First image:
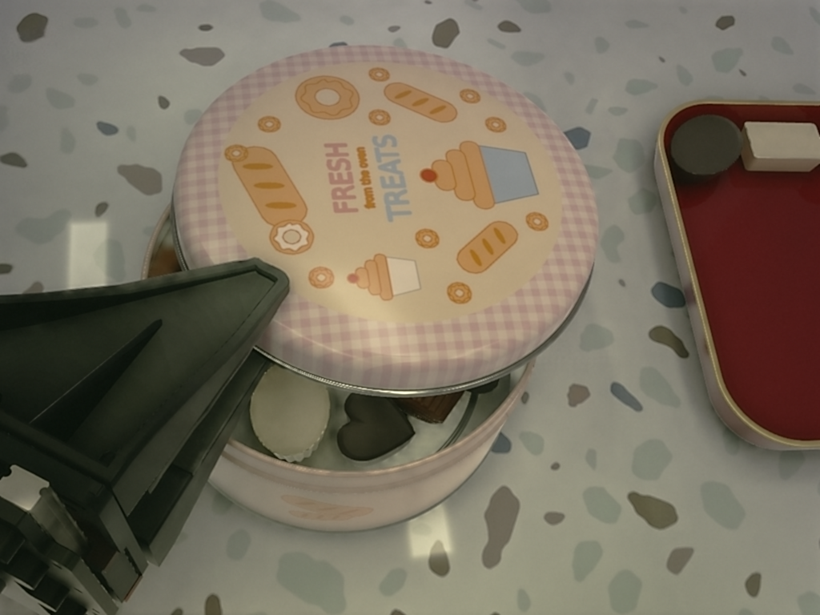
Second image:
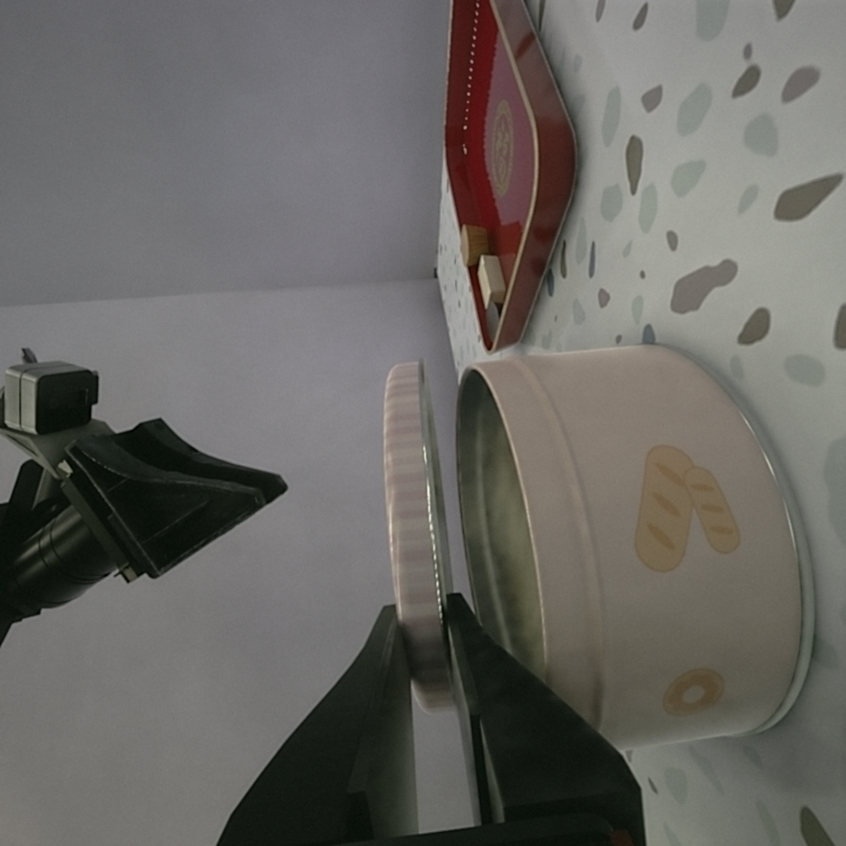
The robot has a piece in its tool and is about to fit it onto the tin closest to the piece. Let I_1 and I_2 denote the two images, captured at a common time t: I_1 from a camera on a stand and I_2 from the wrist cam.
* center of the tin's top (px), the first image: (348, 279)
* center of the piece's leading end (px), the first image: (388, 211)
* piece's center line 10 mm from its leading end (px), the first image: (392, 190)
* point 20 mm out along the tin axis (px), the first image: (351, 247)
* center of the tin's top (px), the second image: (485, 543)
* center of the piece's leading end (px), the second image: (444, 523)
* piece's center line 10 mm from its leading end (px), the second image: (420, 525)
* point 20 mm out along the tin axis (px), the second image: (431, 549)
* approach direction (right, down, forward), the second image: [0.99, -0.10, 0.07]
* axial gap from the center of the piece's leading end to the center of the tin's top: 12.5 mm
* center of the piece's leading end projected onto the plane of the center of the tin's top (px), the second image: (473, 519)
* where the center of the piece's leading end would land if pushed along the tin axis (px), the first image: (385, 231)
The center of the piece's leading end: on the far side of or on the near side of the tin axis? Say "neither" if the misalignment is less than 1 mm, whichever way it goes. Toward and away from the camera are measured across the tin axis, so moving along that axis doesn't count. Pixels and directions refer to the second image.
far side
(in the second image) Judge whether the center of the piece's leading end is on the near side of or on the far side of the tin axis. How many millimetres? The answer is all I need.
20.9 mm to the far side
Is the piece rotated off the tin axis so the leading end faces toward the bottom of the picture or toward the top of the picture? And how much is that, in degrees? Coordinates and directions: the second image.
1° down
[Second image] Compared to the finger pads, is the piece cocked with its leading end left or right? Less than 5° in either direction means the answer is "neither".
right
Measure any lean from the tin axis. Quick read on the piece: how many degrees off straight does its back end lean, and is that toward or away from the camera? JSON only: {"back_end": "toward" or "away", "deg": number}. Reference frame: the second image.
{"back_end": "away", "deg": 7}
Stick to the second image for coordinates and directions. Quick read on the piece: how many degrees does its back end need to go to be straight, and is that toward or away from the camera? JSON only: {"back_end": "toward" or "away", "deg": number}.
{"back_end": "toward", "deg": 7}
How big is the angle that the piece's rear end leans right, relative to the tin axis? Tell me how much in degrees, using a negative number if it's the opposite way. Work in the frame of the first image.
1
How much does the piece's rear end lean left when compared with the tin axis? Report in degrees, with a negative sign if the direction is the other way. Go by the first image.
-1
